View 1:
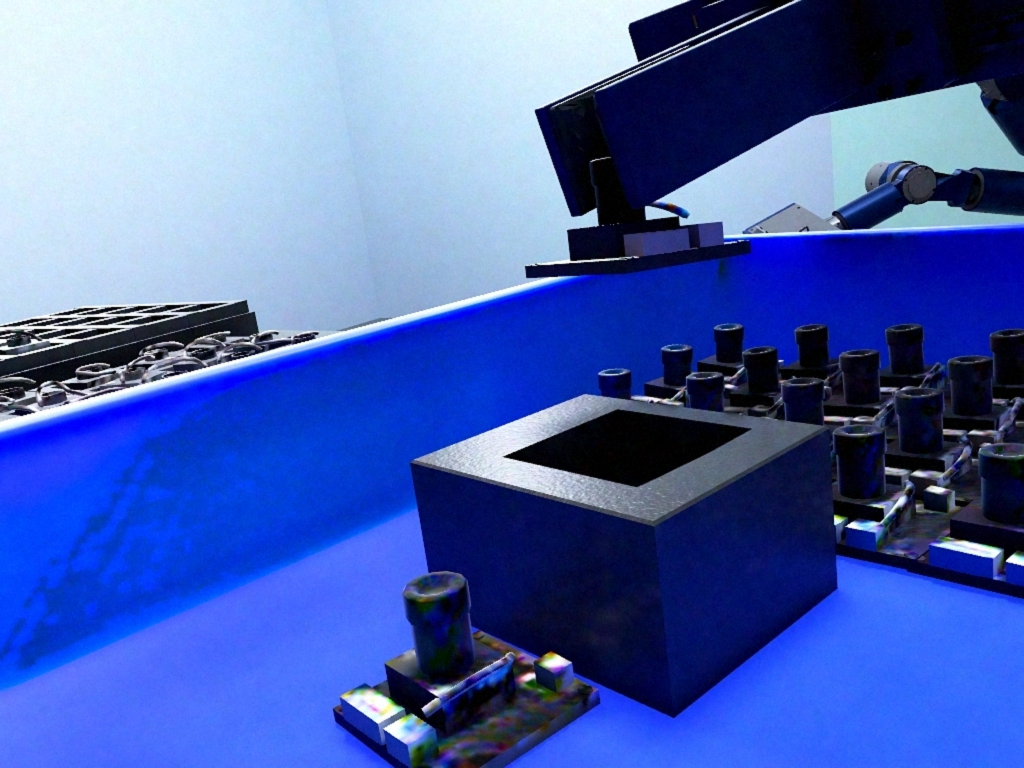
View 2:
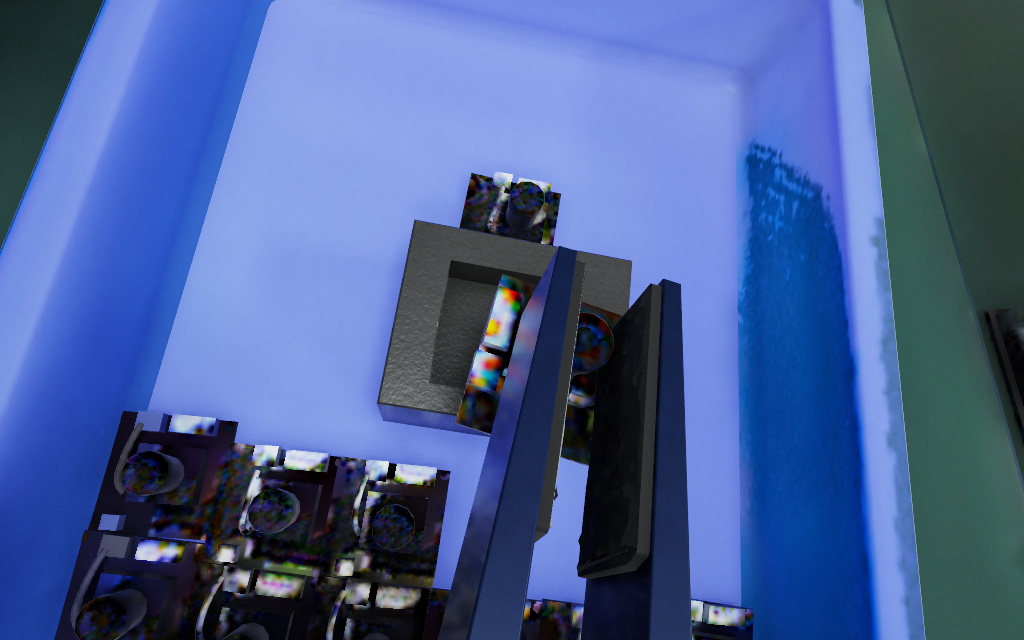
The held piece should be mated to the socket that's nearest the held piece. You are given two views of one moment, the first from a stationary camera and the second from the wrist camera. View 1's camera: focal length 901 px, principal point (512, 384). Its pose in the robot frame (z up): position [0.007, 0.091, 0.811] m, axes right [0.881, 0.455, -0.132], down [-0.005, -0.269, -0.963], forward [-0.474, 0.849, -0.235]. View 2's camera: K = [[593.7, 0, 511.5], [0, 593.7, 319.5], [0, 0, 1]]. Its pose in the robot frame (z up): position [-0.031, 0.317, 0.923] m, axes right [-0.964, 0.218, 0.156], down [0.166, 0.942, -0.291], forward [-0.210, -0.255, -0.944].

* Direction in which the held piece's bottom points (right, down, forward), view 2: [-0.19, 0.23, 0.95]
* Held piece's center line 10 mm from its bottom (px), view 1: (631, 223)
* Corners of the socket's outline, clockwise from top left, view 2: (448, 259), (572, 282), (560, 403), (426, 382)
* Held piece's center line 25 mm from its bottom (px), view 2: (582, 354)
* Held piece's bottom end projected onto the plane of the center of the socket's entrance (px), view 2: (524, 397)
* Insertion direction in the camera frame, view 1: [0.13, 0.96, 0.23]

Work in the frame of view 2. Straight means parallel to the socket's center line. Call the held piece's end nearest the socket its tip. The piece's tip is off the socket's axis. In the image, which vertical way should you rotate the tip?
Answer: Down
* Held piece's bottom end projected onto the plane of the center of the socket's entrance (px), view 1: (650, 414)

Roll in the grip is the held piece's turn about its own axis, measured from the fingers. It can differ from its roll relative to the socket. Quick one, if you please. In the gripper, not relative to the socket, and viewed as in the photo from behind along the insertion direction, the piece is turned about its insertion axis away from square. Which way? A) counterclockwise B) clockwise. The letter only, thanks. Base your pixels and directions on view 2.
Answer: B

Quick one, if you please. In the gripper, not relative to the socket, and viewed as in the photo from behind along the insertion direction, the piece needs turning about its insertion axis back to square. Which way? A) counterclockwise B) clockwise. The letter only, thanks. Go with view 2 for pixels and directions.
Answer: A
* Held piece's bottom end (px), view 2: (551, 372)
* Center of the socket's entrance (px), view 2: (503, 330)

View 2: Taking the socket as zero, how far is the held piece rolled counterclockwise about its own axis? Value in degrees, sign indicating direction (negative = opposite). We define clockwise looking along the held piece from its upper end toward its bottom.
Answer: -8

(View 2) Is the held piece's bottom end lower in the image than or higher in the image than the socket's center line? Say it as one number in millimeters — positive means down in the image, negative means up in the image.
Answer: 21.0
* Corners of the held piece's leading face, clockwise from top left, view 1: (526, 278), (642, 260), (751, 253), (626, 273)
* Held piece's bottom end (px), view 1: (635, 266)

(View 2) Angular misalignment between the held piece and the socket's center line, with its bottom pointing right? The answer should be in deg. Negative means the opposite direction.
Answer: -2

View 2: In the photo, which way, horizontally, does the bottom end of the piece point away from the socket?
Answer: Left
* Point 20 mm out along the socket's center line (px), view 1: (617, 357)
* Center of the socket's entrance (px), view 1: (627, 443)

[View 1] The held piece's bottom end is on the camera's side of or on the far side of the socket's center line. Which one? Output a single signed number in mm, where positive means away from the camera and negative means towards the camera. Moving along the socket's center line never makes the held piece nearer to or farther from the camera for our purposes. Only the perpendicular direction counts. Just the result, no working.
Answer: 21.2

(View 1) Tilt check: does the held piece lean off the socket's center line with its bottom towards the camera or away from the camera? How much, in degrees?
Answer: Towards, 4°

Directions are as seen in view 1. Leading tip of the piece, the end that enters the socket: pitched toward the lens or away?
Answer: Toward the lens
